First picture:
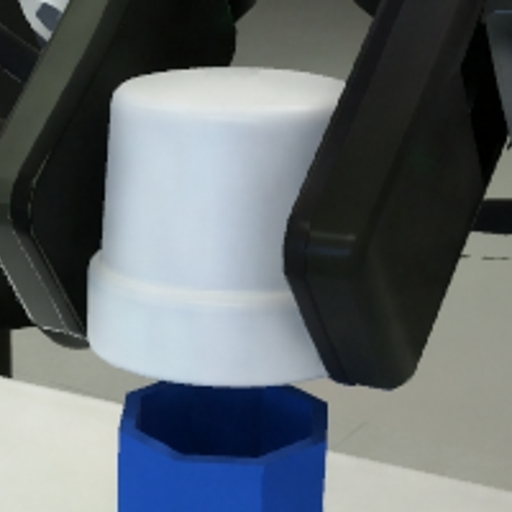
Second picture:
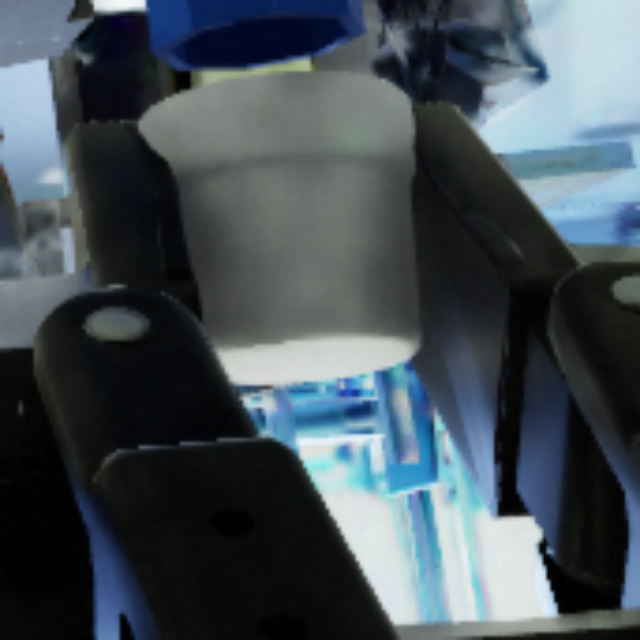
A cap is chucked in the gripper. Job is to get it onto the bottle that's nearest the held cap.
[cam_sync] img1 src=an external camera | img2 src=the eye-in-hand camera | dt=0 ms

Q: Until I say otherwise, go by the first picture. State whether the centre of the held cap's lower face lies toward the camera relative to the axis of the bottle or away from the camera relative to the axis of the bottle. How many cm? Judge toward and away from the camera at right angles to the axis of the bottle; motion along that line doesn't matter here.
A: Away, 0.01 cm
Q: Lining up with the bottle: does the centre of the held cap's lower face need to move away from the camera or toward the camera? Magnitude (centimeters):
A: Toward, 0.01 cm
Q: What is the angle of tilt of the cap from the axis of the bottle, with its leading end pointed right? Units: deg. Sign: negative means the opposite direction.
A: 0
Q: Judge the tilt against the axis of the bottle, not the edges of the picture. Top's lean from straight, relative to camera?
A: 6° away from the camera.
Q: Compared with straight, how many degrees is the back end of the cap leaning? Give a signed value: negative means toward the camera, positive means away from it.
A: +6°
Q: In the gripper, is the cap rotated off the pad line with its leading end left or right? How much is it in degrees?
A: Right, 1°
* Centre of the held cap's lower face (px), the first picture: x=228, y=342
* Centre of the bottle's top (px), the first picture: x=224, y=415
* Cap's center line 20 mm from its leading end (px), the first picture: x=235, y=120
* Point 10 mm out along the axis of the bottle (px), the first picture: x=227, y=315
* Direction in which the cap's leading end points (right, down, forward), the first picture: [0.01, 0.93, 0.36]
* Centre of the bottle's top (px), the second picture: x=259, y=42
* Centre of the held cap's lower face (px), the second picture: x=271, y=117
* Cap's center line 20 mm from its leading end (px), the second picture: x=295, y=330
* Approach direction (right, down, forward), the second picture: [-0.10, -0.96, 0.28]
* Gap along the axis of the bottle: 0.73 cm
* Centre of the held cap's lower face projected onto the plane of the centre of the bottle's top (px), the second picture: x=260, y=42
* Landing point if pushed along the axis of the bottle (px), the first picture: x=225, y=415
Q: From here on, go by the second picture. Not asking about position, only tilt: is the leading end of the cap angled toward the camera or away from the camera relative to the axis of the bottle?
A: Away
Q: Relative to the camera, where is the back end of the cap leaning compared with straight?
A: Toward the camera
